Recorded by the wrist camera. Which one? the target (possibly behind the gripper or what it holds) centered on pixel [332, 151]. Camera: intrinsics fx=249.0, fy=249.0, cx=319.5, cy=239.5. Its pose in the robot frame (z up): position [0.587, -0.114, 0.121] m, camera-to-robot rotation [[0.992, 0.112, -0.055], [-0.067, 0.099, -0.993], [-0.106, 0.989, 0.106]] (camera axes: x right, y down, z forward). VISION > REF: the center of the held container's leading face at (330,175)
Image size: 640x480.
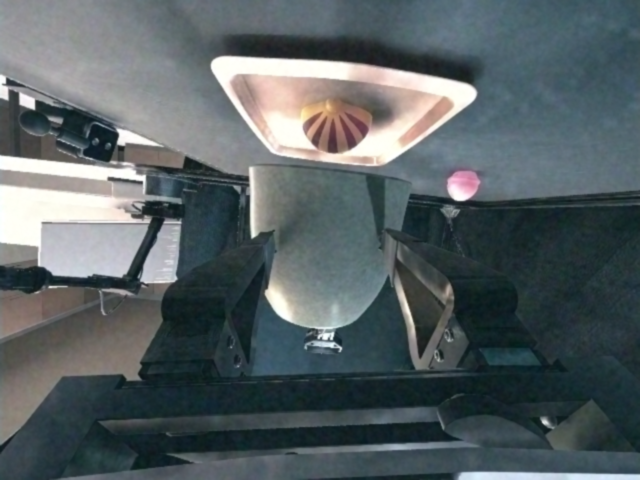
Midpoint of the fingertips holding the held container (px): (326,233)
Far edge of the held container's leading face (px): (329,180)
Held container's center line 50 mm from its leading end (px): (323,237)
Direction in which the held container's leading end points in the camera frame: [0.10, -0.98, -0.18]
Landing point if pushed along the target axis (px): (333,149)
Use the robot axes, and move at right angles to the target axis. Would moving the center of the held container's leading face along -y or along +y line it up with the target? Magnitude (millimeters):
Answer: Hard to tell from this view: probably between 15.0 mm -y and 1.0 mm -y. I'd look again from closer, or from another side.
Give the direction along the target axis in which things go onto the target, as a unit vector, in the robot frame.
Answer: [0.00, 0.00, -1.00]
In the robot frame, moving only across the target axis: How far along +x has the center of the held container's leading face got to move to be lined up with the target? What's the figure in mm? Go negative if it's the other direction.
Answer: -0.8
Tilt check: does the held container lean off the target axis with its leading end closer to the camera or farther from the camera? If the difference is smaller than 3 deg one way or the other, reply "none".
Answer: Closer
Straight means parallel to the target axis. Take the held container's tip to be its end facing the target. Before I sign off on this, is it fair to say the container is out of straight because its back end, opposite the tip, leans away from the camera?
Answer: Yes
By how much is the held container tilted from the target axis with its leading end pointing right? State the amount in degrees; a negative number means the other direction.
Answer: 0
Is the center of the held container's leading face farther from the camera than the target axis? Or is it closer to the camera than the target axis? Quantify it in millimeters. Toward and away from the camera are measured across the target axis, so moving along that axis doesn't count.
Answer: Hard to tell from this view: somewhere between 16.0 mm closer and 2.0 mm closer. A closer look or another angle would help.
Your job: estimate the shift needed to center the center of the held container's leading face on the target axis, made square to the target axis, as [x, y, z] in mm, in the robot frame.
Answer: [-0.8, -8.4, 0.0]
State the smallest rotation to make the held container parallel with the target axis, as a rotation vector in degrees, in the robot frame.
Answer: [-4, 0, 0]
